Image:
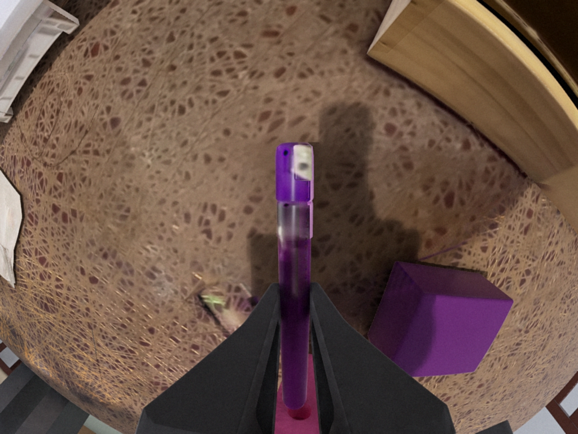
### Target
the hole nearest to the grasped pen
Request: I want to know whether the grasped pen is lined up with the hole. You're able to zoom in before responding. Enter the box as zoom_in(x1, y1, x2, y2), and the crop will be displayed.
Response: zoom_in(210, 314, 330, 434)
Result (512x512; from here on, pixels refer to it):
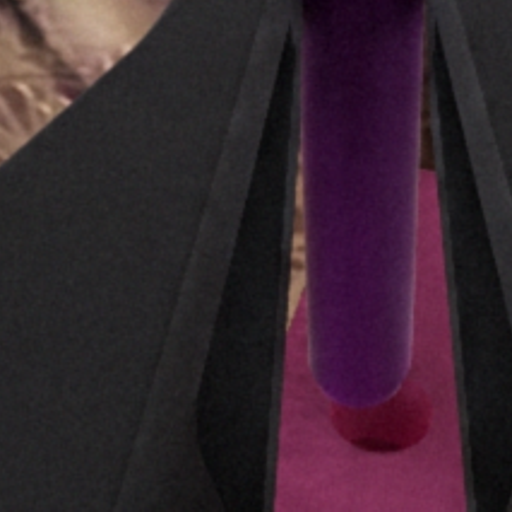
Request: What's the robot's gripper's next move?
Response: Tilt the grasped pen's rear end 4° right, pivoting on its leading end. Shift the grasped pen 3.7 mm right and 3.1 mm farther from the camera. Then push it straight in.
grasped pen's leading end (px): (359, 377)
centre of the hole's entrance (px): (381, 411)
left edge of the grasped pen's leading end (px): (314, 373)
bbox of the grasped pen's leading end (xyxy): [314, 345, 404, 410]
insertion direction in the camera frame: [-0.06, 0.97, 0.24]
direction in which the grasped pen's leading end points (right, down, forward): [0.01, 0.98, 0.20]
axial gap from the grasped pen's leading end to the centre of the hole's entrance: 12.2 mm
